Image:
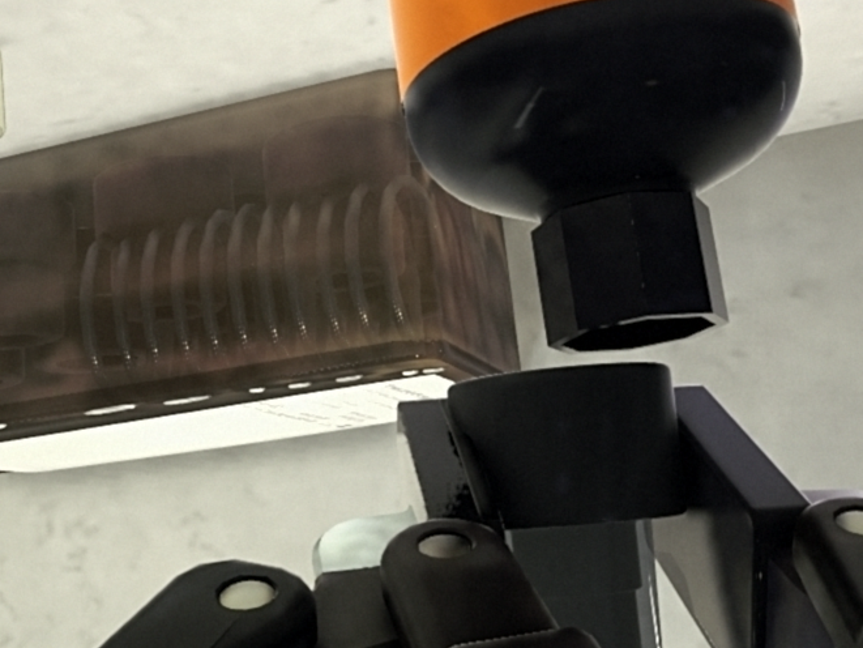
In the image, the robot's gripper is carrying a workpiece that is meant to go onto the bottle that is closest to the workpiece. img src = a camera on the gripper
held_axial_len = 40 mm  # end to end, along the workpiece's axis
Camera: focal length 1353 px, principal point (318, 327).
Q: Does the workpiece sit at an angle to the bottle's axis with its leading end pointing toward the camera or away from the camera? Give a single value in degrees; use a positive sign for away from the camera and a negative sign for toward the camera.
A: -4
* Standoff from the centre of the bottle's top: 3 mm
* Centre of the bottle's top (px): (636, 334)
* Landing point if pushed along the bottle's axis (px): (552, 347)
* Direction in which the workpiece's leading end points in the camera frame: [-0.08, -0.99, 0.13]
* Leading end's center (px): (556, 375)
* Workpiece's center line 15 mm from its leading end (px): (570, 504)

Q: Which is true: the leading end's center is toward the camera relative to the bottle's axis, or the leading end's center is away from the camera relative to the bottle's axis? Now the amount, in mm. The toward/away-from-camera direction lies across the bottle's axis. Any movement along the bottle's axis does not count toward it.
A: 0 mm
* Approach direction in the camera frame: [-0.11, -0.97, 0.21]

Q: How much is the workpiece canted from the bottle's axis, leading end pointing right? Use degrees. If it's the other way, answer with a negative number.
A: 3

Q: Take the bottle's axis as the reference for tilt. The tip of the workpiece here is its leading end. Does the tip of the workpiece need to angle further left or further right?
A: Further left
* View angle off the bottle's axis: 80 degrees
